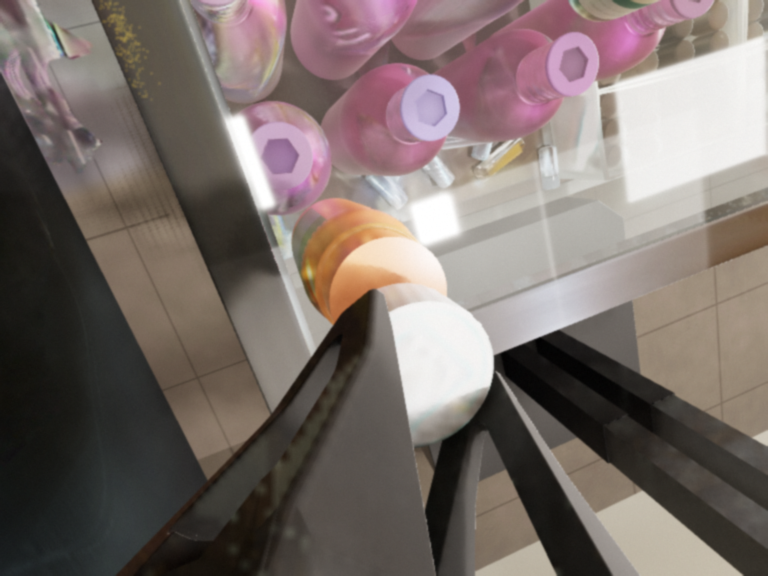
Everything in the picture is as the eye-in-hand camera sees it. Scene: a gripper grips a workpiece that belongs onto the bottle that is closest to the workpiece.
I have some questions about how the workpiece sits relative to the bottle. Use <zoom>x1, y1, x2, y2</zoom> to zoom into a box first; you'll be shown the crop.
<zoom>170, 130, 520, 480</zoom>
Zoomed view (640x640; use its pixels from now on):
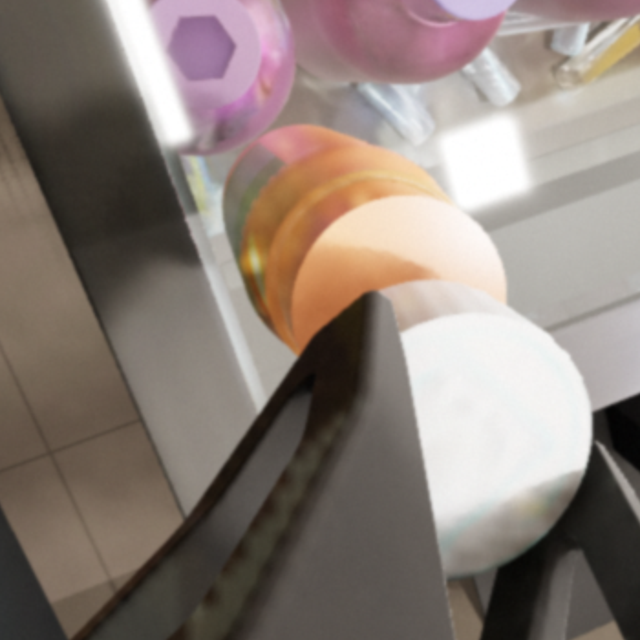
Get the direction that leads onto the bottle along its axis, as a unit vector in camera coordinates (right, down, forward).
[-0.25, -0.25, 0.94]
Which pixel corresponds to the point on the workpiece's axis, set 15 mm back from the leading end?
(450, 440)
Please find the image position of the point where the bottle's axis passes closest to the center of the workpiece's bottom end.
(424, 328)
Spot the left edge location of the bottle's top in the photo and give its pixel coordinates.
(290, 314)
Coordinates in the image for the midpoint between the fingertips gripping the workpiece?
(465, 390)
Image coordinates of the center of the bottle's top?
(402, 306)
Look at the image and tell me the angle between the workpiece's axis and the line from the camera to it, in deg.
28°
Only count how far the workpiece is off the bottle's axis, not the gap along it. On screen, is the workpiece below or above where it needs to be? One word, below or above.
below
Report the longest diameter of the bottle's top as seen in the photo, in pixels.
223 px
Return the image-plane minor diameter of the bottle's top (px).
205 px
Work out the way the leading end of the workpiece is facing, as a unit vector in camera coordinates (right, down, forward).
[-0.26, -0.25, 0.93]
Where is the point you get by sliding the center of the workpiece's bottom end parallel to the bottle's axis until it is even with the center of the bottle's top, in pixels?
(398, 374)
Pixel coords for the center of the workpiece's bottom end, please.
(420, 402)
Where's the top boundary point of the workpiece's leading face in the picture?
(421, 277)
